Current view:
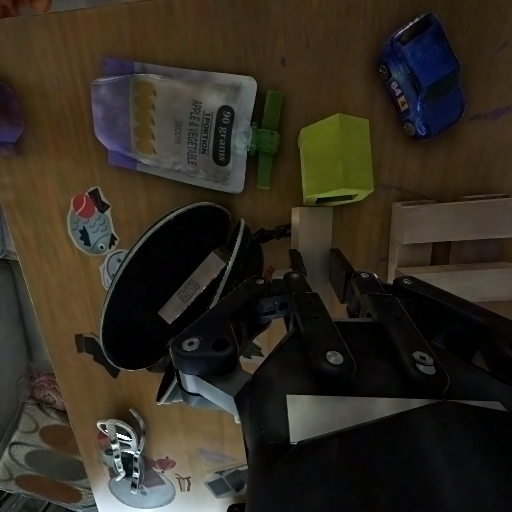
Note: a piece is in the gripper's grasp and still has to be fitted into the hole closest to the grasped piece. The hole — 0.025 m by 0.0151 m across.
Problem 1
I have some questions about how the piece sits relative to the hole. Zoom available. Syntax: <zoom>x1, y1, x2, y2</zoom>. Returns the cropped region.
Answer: <zoom>250, 180, 380, 310</zoom>
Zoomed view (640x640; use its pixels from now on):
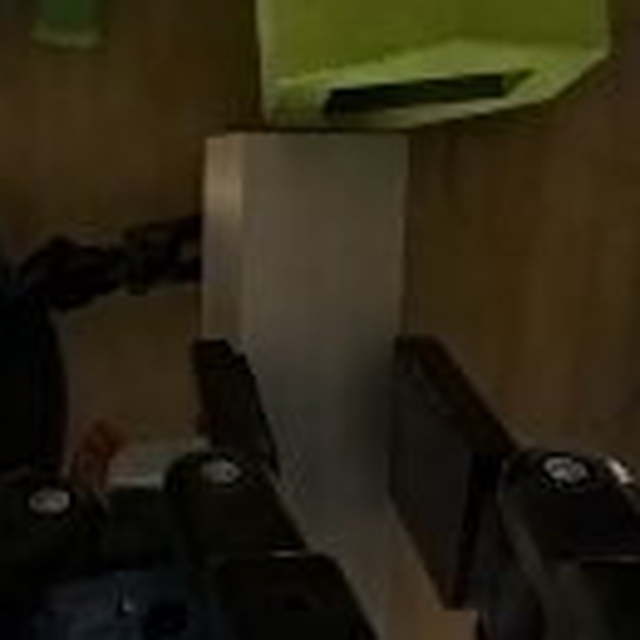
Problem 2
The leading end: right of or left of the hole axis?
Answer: left
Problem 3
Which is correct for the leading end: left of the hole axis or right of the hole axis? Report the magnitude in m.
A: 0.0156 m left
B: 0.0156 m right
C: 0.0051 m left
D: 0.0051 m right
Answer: A
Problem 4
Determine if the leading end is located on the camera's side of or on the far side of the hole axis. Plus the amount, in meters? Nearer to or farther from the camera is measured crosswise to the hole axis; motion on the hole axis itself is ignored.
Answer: Hard to tell from this view: probably between 0.0040 m to the camera's side and 0.0090 m to the far side. A closer look or another angle would help.
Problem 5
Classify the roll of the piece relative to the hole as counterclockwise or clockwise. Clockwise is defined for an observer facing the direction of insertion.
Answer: clockwise
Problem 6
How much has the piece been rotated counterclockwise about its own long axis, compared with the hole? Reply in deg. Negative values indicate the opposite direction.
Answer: -20
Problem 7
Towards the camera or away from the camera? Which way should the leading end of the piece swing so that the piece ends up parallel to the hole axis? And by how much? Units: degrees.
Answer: away, 9°
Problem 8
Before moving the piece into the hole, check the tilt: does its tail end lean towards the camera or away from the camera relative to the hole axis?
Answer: away
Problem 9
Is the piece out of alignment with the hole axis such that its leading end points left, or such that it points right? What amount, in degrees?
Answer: right, 6°
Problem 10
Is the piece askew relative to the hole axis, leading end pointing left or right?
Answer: right
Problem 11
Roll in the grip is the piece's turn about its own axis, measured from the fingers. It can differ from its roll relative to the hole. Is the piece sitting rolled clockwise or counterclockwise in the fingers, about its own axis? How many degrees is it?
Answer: clockwise, 15°
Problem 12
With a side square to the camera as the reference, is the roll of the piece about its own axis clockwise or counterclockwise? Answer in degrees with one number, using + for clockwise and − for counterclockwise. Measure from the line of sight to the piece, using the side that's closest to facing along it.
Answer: 26
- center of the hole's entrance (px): (421, 93)
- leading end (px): (304, 134)
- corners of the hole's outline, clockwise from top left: (332, 88), (537, 68), (504, 98), (318, 115)
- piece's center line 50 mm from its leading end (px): (292, 481)
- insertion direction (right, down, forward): [-0.07, -1.00, 0.02]
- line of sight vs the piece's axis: 88°
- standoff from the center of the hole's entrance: 0.0027 m
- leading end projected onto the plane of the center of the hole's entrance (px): (303, 116)
